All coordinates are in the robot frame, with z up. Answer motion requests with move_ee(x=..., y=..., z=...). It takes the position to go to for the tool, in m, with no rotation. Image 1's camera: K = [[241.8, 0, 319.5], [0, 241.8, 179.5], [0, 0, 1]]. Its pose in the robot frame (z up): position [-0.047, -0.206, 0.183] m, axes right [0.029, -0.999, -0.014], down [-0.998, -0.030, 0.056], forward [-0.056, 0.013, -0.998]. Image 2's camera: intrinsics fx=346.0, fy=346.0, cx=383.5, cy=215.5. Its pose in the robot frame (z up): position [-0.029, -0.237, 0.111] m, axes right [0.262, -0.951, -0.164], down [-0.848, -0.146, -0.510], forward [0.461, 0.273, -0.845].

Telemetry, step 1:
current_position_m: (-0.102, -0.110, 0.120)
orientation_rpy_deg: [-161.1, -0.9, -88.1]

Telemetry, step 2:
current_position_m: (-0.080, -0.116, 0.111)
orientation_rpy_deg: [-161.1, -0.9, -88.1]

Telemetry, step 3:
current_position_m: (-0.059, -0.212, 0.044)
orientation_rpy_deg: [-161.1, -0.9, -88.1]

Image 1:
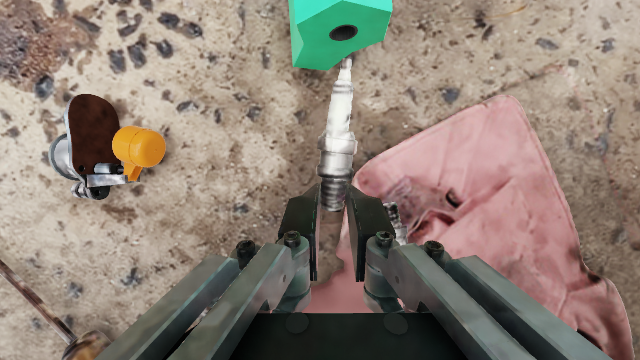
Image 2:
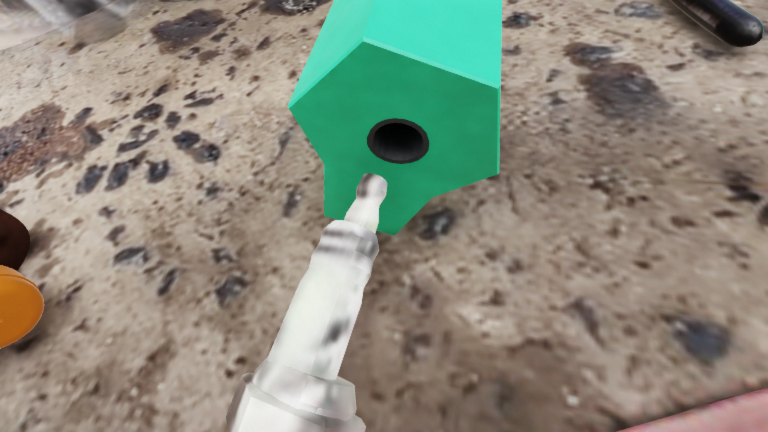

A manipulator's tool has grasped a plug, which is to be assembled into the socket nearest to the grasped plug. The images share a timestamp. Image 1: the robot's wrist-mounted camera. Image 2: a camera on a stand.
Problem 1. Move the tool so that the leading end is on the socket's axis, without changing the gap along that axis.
move_ee(x=-0.059, y=-0.212, z=0.035)
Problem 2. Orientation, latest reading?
[-161.1, -0.9, -88.1]
